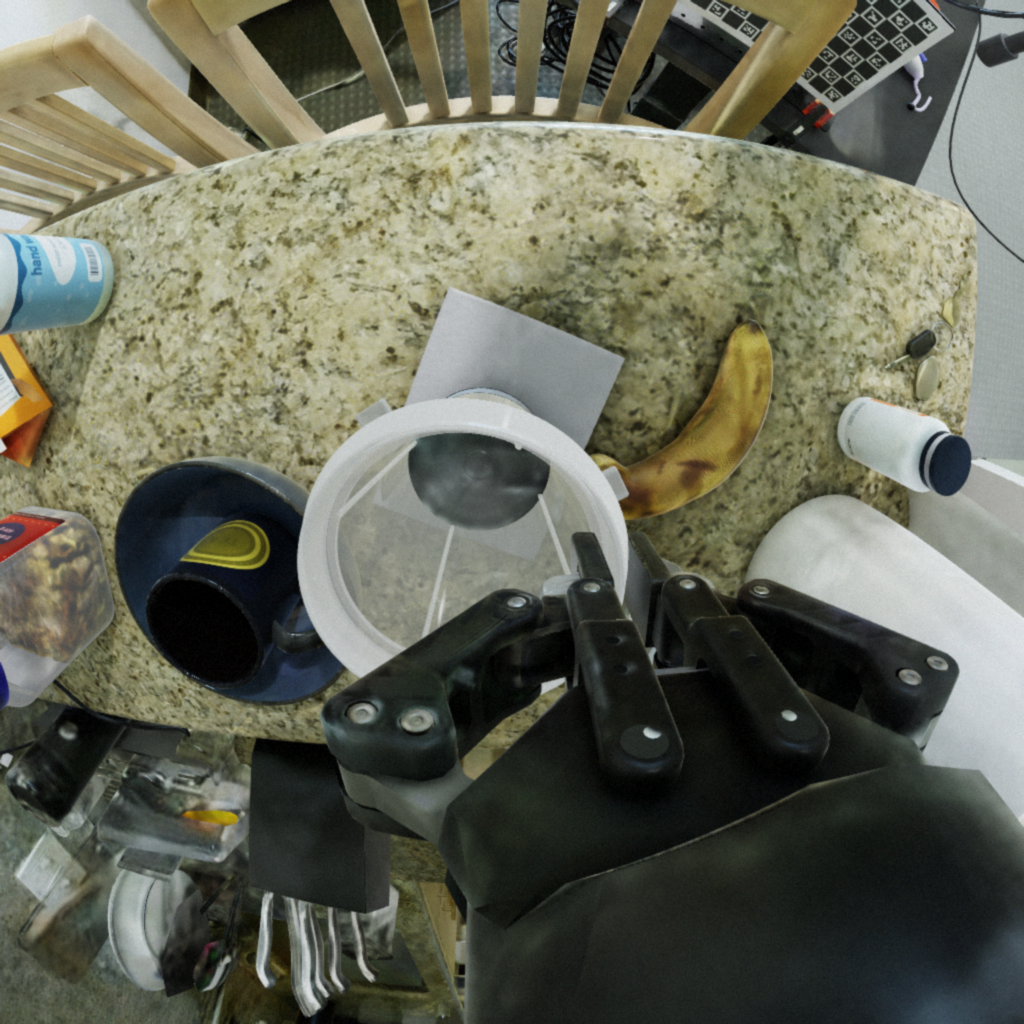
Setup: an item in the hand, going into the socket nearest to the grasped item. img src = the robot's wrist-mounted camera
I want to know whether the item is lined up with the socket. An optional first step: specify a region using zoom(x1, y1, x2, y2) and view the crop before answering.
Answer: zoom(330, 330, 660, 660)
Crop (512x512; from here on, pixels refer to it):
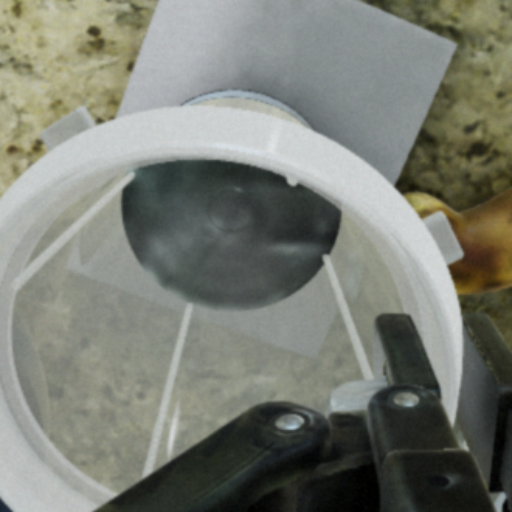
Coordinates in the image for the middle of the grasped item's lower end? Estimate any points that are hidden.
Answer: x=234, y=184
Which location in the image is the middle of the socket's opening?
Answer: x=234, y=186
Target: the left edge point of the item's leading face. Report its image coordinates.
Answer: x=140, y=186
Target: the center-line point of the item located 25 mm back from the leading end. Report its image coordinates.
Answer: x=231, y=203
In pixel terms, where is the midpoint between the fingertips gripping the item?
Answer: x=430, y=357
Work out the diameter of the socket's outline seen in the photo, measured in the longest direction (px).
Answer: 196
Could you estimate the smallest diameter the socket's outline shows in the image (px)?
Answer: 189
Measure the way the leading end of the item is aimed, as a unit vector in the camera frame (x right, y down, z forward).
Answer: [-0.01, -0.37, 0.93]
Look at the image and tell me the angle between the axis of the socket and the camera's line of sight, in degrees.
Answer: 14
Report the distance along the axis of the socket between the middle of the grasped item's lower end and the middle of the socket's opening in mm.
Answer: Hard to tell from nearly end-on: probably 7 to 40 mm. A side view would help.
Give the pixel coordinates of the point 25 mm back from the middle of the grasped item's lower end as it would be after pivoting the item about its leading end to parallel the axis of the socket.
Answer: x=232, y=202
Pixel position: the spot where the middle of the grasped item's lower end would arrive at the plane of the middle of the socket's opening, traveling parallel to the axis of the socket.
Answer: x=236, y=175
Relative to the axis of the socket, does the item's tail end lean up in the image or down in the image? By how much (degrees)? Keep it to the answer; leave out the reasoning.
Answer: 1 degree down
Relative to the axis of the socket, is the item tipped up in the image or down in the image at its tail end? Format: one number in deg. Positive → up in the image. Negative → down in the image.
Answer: -1
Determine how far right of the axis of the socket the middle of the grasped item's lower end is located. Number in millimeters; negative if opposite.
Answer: 0.8
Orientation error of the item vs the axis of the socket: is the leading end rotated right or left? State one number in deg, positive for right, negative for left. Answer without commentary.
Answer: 0
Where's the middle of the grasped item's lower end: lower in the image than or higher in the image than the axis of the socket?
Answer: higher
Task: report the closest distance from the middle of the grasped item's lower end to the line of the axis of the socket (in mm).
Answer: 4.8
